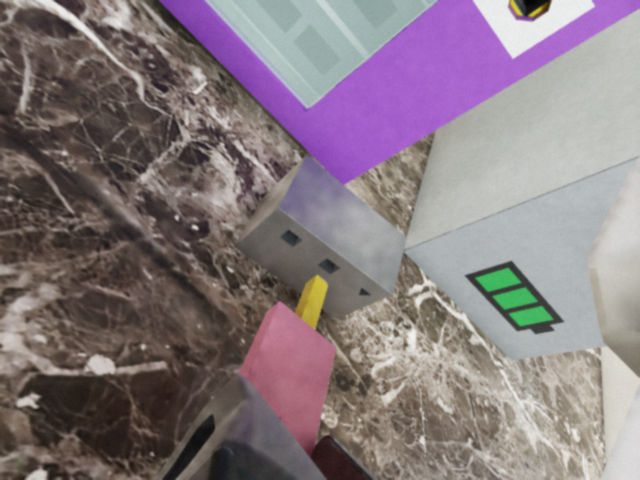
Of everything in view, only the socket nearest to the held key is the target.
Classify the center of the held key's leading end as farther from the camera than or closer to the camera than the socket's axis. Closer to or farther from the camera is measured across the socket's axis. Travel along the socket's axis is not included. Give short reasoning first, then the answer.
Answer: Leading end at (318, 280), socket at (328, 266)
Gap along the axis ≈ 12.9 mm
Pushed straight in, it lands at (326, 258)
Its miss has a component of 7.1 px closer to the camera
Scale that way ≈ 1.35 px/mm
Offset = 7.1 / 1.35 = 5.3 mm
Answer: Closer
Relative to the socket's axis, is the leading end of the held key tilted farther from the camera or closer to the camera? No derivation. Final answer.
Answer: Farther
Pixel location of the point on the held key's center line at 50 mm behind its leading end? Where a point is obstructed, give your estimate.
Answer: (289, 368)
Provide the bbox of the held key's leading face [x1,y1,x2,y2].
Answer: [308, 272, 327, 288]
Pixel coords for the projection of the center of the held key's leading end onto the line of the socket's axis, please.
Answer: (320, 288)
